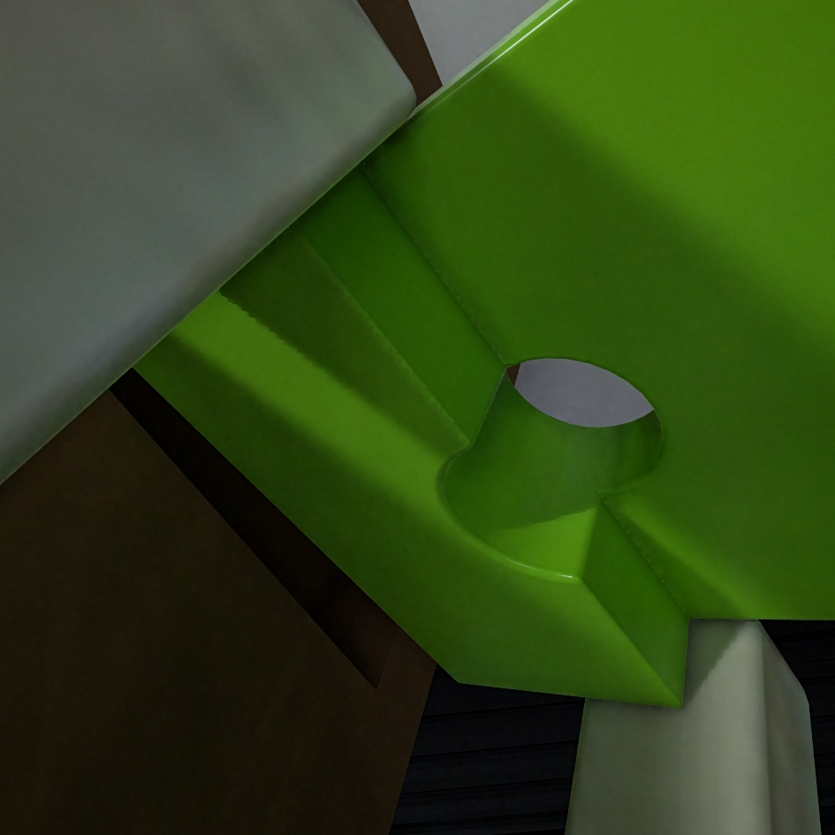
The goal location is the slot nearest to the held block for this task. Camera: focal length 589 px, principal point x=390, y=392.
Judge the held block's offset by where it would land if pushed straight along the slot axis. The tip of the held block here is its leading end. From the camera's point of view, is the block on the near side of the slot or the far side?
The far side.
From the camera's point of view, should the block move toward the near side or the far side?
Toward the near side.
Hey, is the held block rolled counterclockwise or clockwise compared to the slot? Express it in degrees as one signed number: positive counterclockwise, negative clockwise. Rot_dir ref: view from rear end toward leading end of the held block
0
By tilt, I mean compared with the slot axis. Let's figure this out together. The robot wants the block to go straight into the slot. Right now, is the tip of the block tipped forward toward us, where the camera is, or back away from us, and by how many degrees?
Back away from us, 12 degrees.
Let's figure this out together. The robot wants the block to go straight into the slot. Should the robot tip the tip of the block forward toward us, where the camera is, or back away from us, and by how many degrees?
Forward toward us, 12 degrees.
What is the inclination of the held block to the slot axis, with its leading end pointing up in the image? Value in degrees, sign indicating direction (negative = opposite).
-4
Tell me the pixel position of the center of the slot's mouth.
x=296, y=486
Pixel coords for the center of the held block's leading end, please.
x=351, y=480
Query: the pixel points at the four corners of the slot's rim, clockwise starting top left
x=72, y=348, x=201, y=242, x=420, y=562, x=376, y=690
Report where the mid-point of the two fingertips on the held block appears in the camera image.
x=542, y=415
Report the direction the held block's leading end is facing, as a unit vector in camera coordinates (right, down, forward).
[-0.69, 0.25, 0.68]
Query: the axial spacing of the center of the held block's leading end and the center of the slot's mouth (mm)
8 mm
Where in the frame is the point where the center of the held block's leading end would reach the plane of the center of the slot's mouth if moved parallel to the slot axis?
x=306, y=485
